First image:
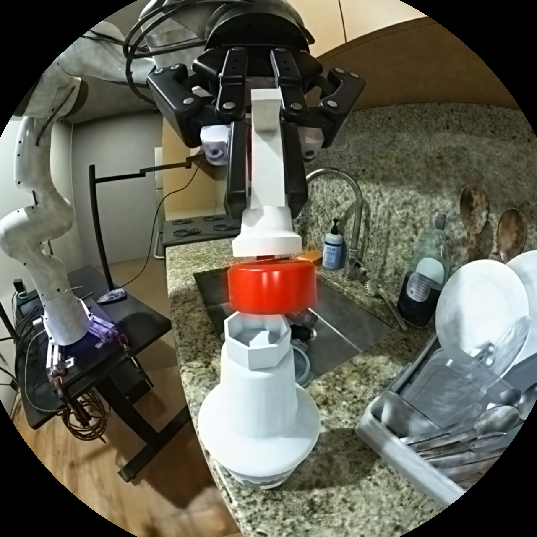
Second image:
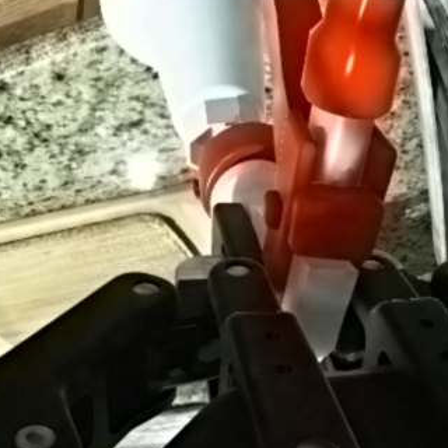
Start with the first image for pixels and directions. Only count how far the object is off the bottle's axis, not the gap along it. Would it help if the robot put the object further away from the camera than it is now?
No
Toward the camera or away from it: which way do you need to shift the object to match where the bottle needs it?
Toward
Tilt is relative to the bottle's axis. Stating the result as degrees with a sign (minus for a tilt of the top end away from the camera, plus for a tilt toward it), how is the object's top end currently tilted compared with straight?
-19°
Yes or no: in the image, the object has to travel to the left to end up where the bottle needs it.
Yes
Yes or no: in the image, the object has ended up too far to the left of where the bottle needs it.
No
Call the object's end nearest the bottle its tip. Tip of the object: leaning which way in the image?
Right
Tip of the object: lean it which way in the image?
Left
